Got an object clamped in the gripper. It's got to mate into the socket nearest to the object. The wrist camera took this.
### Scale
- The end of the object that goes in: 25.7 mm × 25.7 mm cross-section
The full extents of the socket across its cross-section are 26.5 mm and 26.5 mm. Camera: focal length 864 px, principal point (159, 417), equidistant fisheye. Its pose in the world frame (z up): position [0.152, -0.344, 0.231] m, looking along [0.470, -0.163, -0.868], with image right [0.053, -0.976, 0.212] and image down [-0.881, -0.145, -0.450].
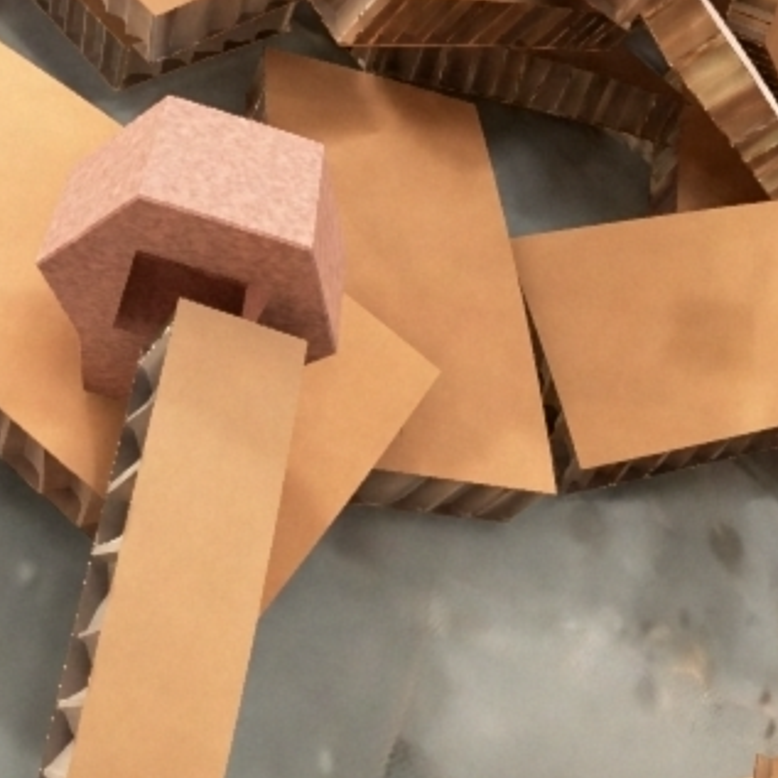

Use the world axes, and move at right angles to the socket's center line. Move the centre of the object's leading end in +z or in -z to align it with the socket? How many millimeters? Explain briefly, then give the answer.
Move right ≈ -7.7 mm, along [-0.15, -0.98, 0.14]
Move away from the camera ≈ -3.0 mm, along [-0.02, -0.14, -0.99]
z: -7.7 × 0.14 + -3.0 × -0.99 = 1.9 mm
=> +z, 1.9 mm

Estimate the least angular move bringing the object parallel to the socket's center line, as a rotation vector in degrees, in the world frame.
[2, 10, -1]

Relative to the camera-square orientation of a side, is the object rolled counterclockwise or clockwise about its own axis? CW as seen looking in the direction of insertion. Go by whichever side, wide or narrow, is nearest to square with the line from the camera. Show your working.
Across its leading end, its midline runs from (160, 322) to (280, 363)
Square to the camera, that would run from (157, 329) to (285, 356)
So it's rolled about 15° clockwise
=> clockwise

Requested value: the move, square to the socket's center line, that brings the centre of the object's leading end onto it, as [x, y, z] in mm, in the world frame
[1.2, 7.9, 1.9]

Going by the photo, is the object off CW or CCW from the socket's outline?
It's off 6° CW.

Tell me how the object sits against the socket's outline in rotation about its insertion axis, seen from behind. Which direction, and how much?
Clockwise, 6 degrees

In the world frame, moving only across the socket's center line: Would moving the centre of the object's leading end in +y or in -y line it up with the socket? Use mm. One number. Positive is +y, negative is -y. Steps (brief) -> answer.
Move right ≈ -7.7 mm, along [-0.15, -0.98, 0.14]
Move away from the camera ≈ -3.0 mm, along [-0.02, -0.14, -0.99]
y: -7.7 × -0.98 + -3.0 × -0.14 = 8.0 mm
=> 8.0

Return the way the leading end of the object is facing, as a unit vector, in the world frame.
[0.98, -0.13, 0.18]

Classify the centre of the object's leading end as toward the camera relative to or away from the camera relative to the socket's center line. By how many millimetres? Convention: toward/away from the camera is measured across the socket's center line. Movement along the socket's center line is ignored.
away, 3.0 mm

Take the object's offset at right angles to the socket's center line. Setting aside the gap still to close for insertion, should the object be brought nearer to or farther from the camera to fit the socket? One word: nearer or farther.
nearer

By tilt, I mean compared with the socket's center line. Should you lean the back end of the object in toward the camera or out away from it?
toward

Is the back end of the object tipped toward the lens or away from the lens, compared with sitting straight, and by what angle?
Away from the lens, 10°

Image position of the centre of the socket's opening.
(188, 310)

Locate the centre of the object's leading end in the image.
(221, 343)

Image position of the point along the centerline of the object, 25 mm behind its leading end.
(195, 462)

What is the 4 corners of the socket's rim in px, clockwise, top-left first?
(136, 249), (273, 291), (233, 362), (112, 327)

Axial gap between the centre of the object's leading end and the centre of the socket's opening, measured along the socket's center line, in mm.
4.1 mm

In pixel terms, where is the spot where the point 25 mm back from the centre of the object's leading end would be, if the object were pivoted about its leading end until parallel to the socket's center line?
(199, 454)

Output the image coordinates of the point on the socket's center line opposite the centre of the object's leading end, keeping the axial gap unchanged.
(184, 326)

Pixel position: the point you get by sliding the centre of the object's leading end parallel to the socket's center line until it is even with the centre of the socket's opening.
(224, 326)
